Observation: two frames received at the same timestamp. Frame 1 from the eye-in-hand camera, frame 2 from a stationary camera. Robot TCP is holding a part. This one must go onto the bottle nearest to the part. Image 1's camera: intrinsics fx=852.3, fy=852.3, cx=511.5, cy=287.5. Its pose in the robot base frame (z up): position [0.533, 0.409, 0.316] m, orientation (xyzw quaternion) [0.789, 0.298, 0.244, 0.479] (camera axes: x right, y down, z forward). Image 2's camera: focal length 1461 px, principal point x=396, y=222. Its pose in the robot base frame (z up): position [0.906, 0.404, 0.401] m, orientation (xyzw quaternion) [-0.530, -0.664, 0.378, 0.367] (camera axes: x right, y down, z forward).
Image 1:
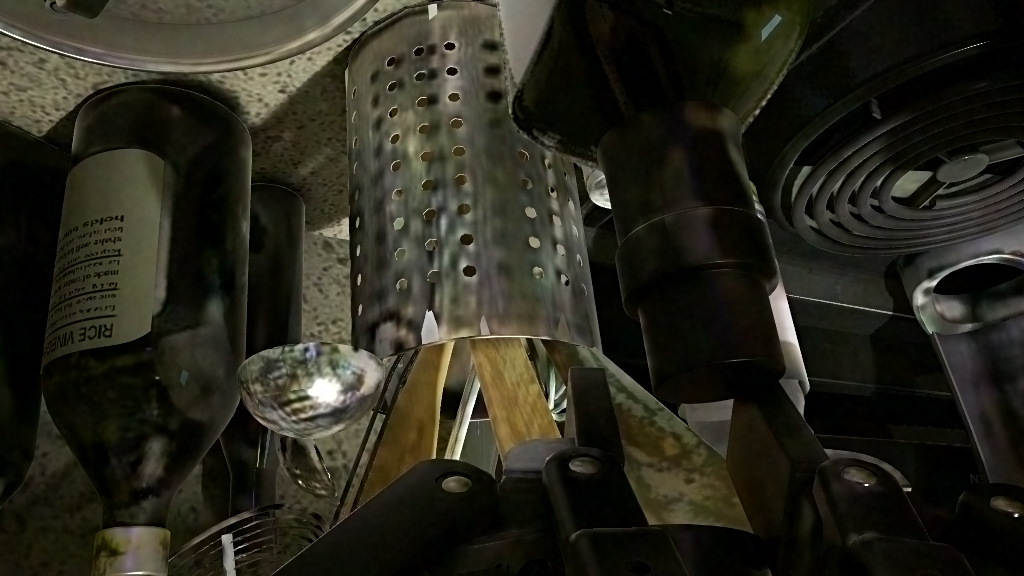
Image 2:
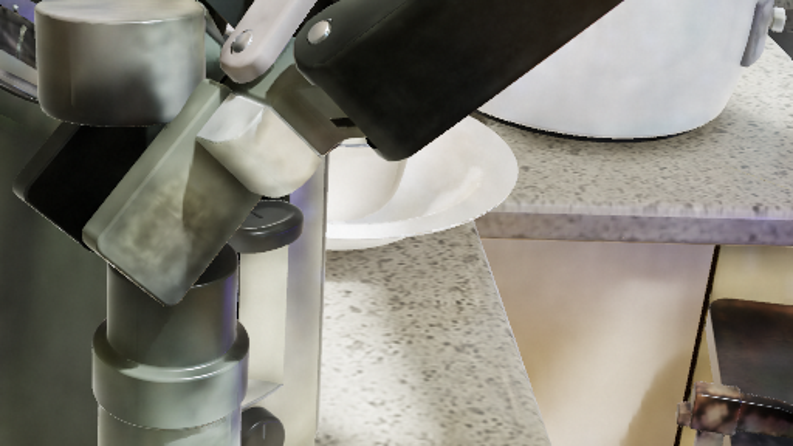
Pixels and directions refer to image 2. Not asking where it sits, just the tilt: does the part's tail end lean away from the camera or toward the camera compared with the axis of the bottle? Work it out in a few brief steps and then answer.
Leading end at x=122, y=107
10 mm back along its center line: x=121, y=54
If it were straight, that would be at x=122, y=56
The difference has a component of 2.8 px away from the camera
At about 1.94 px/mm, that's 2.8 / 1.94 = 1.4 mm
Its tail end leans asin(1.4 / 10) = 8° that way, so its leading end points toward the camera
Answer: away

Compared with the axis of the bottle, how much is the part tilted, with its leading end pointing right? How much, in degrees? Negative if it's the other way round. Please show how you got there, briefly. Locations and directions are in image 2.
Leading end at x=122, y=107
10 mm back along its center line: x=121, y=54
If it were straight, that would be at x=122, y=56
The difference has a component of 1.6 px left
At about 5.6 px/mm, that's 1.6 / 5.6 = 0.3 mm
Its tail end leans asin(0.3 / 10) = 2° that way, so its leading end points right
Answer: 2

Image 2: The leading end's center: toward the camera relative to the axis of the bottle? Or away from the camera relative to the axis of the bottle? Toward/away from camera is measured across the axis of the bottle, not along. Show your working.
Image 2: leading end at x=122, y=107, bottle at x=173, y=255
Image 1: leading end at x=679, y=541, bottle at x=719, y=384
Let g be the gap along the axis, d the offset away from image 2's camera, and s the offset to the right in image 2
s ≈ -9.6 mm
In image 2 it looks 27.1 mm out along the axis: 0.88 g + 0.47 d + 0.01 s = 27.1
In image 1 it looks -12.5 mm across the axis (right is positive): -0.73 d + 0.68 s = -12.5
Solving: g = 26.5 mm, d = 8.2 mm
Answer: away

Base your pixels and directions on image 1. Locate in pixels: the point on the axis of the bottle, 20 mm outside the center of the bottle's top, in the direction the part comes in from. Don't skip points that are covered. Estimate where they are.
x=742, y=492

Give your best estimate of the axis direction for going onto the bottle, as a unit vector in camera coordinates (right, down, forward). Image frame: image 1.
[-0.10, -0.90, 0.42]

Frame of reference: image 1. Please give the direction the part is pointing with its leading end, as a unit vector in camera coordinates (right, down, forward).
[0.04, -0.89, 0.46]

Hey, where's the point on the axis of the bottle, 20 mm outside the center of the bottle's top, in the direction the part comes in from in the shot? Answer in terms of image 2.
x=175, y=159

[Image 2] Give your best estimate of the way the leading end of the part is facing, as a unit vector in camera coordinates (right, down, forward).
[-0.04, 0.95, 0.31]

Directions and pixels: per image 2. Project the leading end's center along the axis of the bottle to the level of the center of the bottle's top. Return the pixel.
x=122, y=235

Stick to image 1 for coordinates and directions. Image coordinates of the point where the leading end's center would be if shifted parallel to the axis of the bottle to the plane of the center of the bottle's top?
x=653, y=398

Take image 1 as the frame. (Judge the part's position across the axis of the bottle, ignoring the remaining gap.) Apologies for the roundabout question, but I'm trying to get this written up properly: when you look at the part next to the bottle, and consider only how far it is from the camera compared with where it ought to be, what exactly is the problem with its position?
It's too far from the camera

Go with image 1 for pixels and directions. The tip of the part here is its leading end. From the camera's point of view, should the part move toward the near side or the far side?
Toward the near side.
